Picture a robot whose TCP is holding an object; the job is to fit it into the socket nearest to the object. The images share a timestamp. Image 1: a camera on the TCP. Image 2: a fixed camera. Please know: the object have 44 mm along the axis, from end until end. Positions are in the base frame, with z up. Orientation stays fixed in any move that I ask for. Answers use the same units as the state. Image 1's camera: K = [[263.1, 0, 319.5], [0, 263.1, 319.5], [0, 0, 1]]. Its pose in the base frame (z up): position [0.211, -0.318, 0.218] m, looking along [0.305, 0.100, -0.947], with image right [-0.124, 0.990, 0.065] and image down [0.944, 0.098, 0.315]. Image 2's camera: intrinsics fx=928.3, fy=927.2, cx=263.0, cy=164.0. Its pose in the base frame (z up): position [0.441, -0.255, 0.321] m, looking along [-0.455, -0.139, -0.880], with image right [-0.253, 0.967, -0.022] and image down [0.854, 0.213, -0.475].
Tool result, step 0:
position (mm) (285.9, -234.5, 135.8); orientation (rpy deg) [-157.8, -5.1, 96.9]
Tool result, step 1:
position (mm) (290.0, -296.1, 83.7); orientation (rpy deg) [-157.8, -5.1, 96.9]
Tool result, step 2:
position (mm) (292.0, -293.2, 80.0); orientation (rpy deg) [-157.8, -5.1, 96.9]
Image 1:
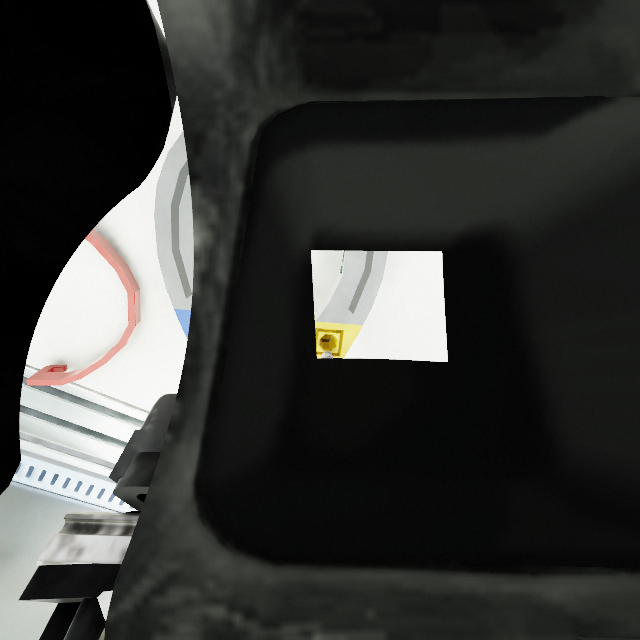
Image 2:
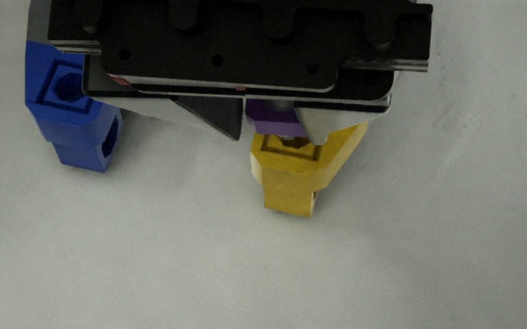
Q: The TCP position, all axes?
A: (292.0, -293.2, 80.0)

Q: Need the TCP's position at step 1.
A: (290.0, -296.1, 83.7)

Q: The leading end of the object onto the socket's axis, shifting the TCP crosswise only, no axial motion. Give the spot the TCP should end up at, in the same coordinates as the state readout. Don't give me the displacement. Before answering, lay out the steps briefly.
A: Now at (292.0, -293.2, 80.0)
Move by (-5.1, 1.1, 0.0)
x: 292.0 - 5.1 = 286.9
y: -293.2 + 1.1 = -292.1
z: 80.0 + 0.0 = 80.0
=> (286.9, -292.1, 80.0)
